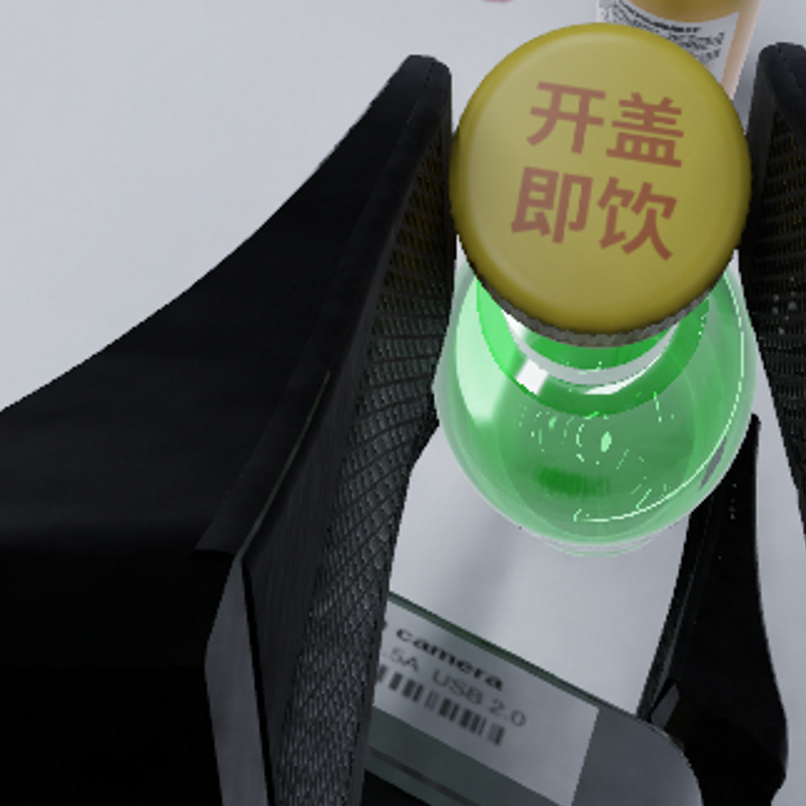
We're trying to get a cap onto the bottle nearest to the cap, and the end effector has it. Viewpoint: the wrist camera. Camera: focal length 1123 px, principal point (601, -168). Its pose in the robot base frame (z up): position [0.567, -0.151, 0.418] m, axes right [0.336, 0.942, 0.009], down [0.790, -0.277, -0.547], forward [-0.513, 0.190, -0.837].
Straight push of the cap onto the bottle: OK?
Not yet. Tilt the cap's top 6 deg toward the top of the picture, pivoting on its leading end. Shift the cap 1 mm left. Then push it straight on.
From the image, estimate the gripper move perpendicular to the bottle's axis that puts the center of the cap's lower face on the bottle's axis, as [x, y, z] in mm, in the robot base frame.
[0.2, -0.8, 0.0]
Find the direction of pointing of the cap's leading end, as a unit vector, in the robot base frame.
[-0.10, 0.03, -0.99]
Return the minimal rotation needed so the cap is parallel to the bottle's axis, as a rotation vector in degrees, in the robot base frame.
[-1, -6, 0]
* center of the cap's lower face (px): (597, 195)
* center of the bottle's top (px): (591, 261)
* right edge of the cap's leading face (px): (737, 195)
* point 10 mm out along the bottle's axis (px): (591, 243)
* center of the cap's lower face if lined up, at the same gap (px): (591, 198)
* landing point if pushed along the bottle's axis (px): (596, 258)
